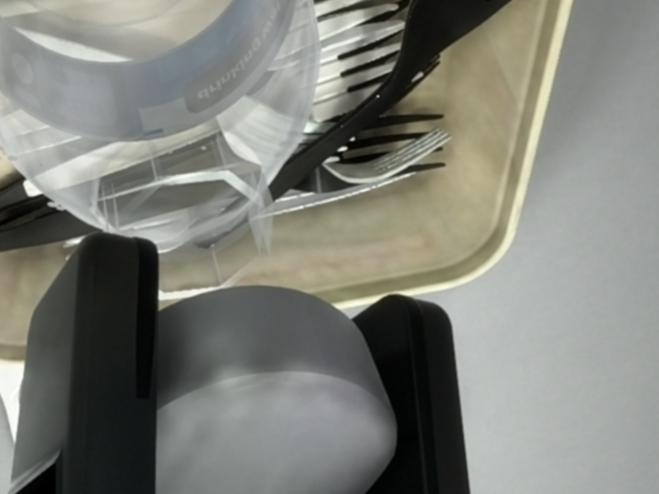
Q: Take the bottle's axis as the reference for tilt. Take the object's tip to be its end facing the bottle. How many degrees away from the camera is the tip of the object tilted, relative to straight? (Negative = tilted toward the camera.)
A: 3°
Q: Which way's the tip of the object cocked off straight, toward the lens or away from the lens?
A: Away
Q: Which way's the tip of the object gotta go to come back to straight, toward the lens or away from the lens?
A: Toward
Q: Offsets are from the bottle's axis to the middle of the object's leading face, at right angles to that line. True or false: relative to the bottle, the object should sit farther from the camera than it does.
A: True
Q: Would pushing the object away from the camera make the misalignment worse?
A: No
